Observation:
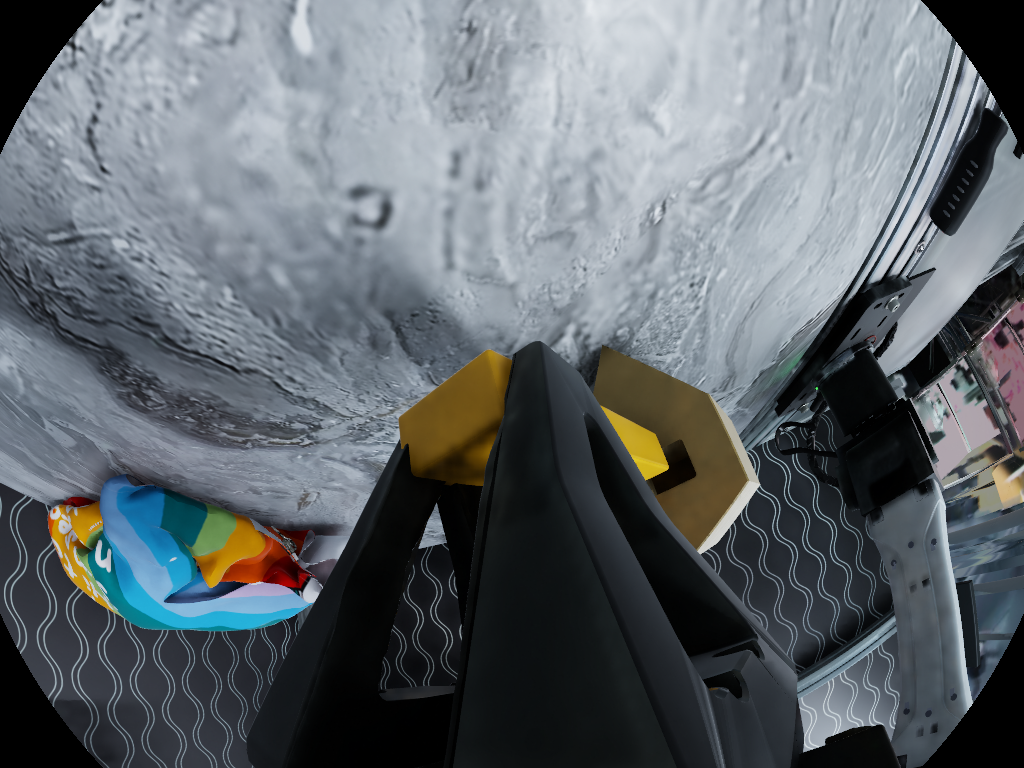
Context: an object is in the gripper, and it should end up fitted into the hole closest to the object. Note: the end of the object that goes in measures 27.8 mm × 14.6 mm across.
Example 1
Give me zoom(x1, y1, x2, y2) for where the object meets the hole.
zoom(400, 290, 770, 660)
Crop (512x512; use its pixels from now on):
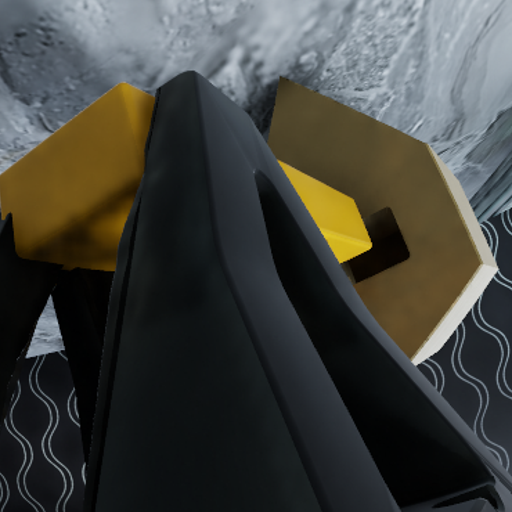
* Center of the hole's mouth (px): (354, 253)
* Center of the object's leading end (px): (318, 245)
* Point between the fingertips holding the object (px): (119, 163)
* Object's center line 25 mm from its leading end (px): (276, 235)
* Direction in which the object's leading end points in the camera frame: [0.63, 0.27, 0.73]
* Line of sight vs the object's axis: 23°
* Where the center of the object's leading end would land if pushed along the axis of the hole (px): (334, 248)
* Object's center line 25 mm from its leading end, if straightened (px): (275, 236)
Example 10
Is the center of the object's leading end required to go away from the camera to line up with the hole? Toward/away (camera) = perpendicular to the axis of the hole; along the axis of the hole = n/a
No
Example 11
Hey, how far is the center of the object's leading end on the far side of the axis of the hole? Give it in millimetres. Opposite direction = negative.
6.5
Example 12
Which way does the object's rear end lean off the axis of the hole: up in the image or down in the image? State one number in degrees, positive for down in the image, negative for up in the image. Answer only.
-1
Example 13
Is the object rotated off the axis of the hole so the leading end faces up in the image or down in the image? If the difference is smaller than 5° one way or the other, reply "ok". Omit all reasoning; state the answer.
ok
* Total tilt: 1°
